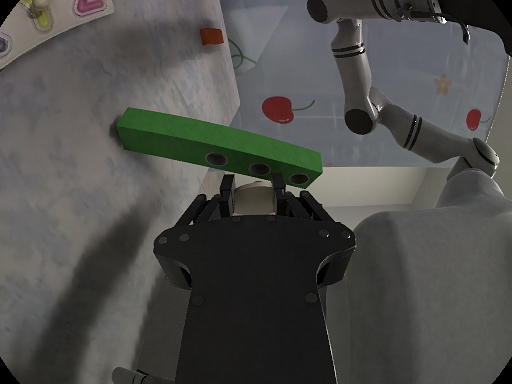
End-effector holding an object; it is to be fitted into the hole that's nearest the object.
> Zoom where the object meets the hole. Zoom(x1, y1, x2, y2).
zoom(220, 140, 320, 240)
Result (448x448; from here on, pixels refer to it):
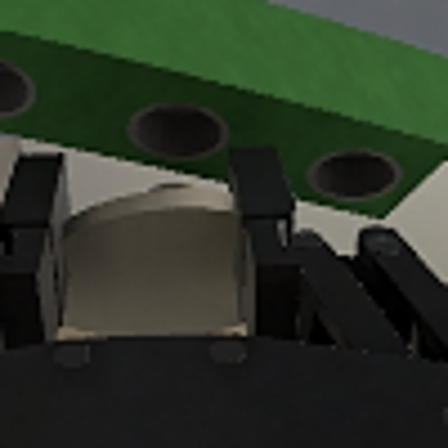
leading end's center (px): (172, 192)
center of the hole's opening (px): (178, 132)
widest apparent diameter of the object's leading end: 65 px
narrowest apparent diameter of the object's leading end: 33 px
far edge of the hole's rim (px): (176, 156)
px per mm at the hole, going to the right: 5.8
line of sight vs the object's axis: 59.3 degrees
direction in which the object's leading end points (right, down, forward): [-0.03, -0.88, 0.47]
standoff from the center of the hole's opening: 12 mm
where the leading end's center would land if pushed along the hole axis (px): (177, 132)
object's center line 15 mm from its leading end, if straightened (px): (166, 273)
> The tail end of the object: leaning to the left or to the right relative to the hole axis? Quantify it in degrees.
right, 6.0 degrees
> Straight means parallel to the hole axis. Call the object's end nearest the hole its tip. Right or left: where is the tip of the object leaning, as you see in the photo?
left
